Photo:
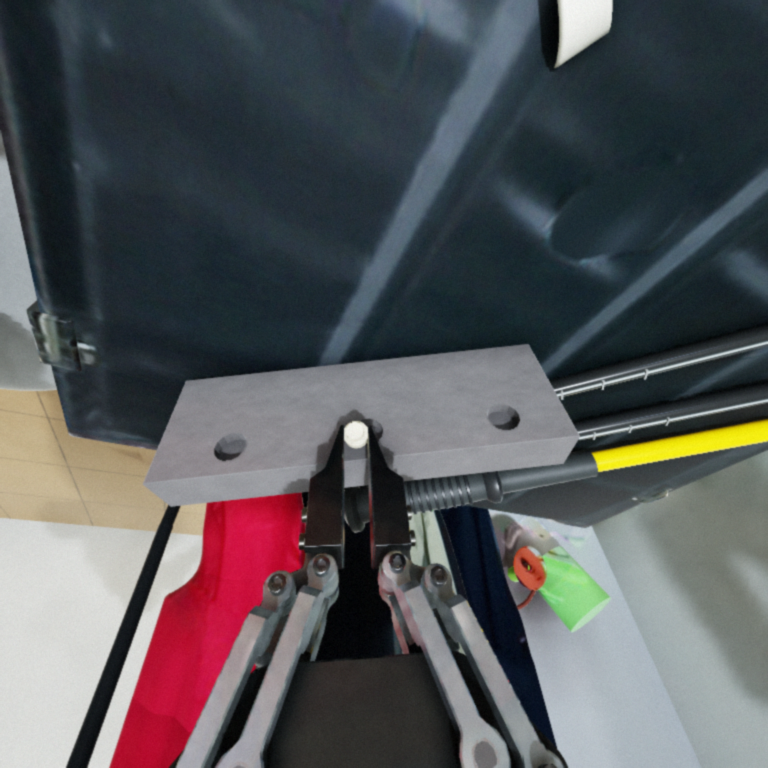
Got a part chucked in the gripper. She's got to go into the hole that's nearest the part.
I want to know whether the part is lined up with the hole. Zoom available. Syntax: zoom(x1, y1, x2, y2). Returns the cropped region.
zoom(310, 400, 410, 500)
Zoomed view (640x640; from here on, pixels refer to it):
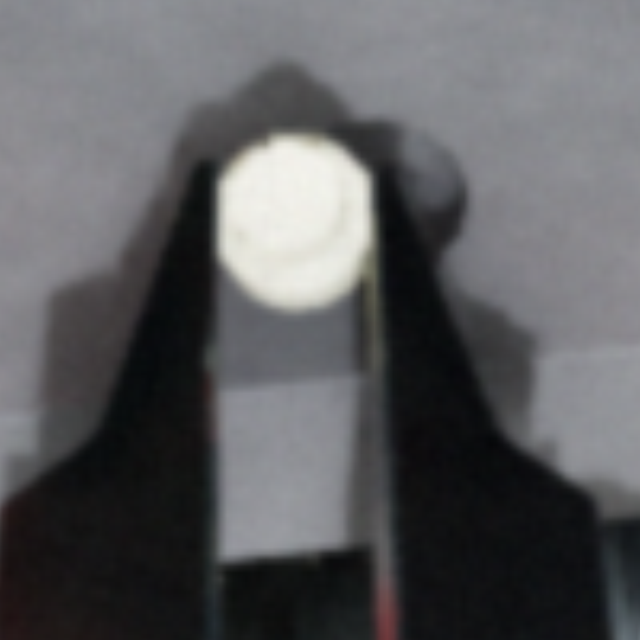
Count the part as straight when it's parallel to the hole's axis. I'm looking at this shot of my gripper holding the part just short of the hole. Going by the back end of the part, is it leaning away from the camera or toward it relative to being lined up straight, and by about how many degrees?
Toward the camera, 19°
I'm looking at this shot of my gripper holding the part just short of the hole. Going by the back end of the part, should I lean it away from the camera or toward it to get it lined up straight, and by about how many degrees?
Away from the camera, 19°
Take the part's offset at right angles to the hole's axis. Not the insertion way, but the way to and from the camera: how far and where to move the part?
4.5 mm farther from the camera
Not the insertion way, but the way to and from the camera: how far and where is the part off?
4.5 mm too close to the camera
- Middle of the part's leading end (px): (301, 233)
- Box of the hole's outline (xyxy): [262, 119, 468, 289]
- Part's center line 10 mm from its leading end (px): (285, 195)
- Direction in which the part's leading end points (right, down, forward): [0.04, 0.40, 0.92]
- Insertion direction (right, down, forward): [0.07, 0.67, 0.74]
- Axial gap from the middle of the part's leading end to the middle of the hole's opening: 0.42 cm
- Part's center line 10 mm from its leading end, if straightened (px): (283, 154)
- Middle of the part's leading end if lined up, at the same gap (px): (359, 170)
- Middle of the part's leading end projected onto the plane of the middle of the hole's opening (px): (308, 264)
